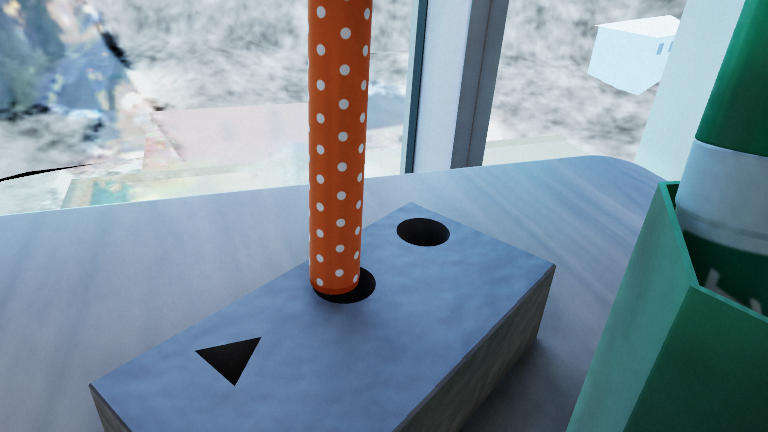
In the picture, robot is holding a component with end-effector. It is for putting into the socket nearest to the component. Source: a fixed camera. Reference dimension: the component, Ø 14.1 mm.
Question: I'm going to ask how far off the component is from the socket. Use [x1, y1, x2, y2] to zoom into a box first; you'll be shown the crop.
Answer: [170, 70, 450, 350]
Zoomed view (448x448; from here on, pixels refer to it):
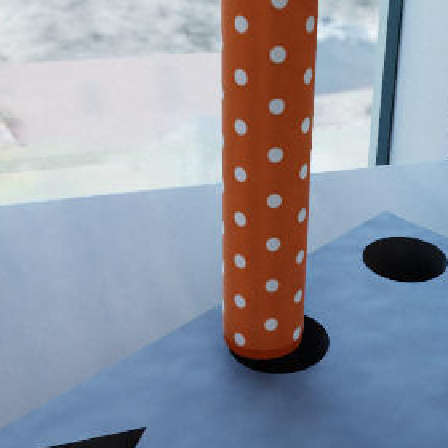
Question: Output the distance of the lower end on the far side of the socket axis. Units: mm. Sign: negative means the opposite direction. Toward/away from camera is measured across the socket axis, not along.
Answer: -0.5
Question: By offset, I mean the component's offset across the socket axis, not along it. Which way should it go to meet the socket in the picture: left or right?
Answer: Right
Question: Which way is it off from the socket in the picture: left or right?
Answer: Left
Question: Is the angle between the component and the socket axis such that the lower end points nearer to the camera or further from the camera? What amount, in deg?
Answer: nearer, 3 degrees
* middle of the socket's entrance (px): [278, 340]
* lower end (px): [263, 338]
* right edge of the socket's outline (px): [329, 340]
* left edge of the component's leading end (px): [223, 337]
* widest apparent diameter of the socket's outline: 102 px
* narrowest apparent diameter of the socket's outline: 63 px
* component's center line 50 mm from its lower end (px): [268, 63]
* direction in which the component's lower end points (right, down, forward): [-0.06, 0.89, 0.46]
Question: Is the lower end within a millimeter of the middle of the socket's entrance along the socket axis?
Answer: yes
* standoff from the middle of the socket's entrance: 1.0 mm
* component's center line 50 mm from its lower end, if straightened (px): [263, 68]
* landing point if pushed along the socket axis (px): [263, 342]
